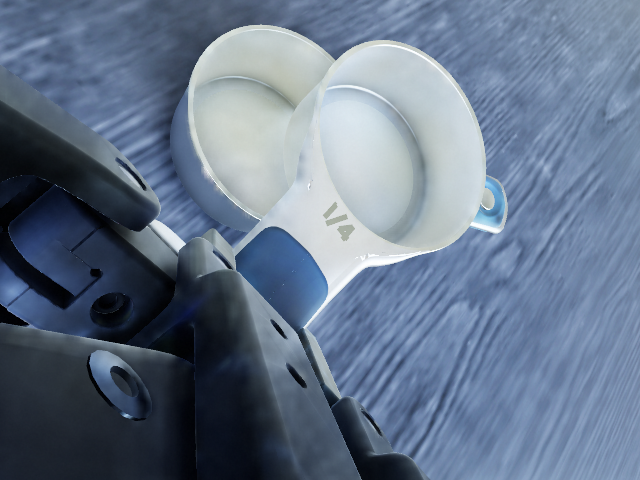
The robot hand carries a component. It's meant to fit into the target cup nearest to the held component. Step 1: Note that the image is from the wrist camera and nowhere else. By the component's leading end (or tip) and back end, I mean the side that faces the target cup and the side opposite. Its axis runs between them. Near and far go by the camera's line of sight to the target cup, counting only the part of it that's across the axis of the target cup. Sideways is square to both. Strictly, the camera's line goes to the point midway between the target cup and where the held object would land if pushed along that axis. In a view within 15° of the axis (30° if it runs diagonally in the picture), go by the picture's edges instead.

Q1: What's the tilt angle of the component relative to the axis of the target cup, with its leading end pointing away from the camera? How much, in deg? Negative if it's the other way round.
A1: 4

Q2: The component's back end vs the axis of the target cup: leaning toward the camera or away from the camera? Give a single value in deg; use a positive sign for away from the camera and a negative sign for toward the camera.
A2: -4

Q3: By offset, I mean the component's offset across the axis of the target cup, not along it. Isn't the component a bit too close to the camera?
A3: No

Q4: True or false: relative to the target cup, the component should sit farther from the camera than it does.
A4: False

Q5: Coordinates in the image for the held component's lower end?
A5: (358, 167)

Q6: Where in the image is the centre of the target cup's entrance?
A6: (290, 125)

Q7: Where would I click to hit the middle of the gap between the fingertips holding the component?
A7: (233, 312)

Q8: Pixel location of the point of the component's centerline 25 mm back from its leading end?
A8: (409, 144)

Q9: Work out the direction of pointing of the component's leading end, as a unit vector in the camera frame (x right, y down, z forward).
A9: [-0.51, 0.14, 0.85]

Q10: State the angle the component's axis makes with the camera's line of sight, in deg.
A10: 38°

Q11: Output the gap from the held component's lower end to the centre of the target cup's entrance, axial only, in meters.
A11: 0.0072 m

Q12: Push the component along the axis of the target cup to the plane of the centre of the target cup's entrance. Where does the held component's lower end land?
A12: (345, 173)

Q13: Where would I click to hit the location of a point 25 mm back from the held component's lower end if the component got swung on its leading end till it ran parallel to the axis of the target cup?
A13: (413, 142)
